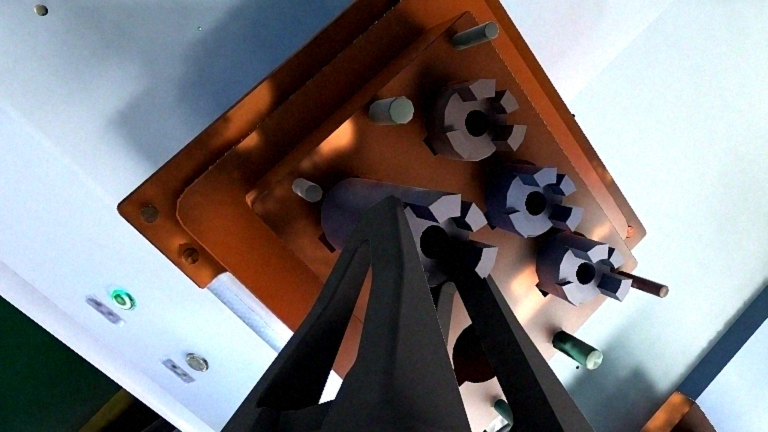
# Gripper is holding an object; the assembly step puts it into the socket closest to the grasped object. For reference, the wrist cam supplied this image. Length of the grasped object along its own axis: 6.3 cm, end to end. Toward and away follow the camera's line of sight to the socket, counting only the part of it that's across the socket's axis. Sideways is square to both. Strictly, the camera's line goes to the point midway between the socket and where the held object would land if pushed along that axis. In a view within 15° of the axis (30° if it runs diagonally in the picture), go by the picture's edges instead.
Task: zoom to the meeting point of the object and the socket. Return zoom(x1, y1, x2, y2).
zoom(250, 110, 520, 380)
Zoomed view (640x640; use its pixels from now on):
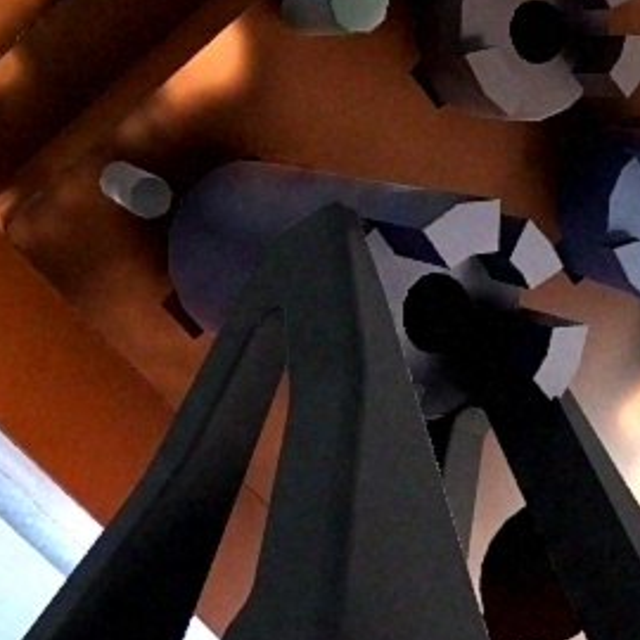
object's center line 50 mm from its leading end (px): (426, 306)
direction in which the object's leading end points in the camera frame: [-0.49, -0.14, 0.86]
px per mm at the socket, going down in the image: 6.2
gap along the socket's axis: 5.2 mm
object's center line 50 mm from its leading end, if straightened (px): (360, 313)
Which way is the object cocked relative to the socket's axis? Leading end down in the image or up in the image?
down
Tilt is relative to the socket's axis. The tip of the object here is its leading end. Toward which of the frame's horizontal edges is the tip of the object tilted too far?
Toward the bottom edge
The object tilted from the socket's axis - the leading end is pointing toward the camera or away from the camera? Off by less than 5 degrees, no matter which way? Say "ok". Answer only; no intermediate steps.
toward
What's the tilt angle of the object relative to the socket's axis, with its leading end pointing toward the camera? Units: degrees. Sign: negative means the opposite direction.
+9
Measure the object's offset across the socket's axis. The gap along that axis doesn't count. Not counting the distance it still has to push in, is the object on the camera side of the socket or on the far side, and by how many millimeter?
On the camera side, 2.6 mm.
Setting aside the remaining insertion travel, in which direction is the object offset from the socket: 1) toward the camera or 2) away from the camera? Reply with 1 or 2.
1
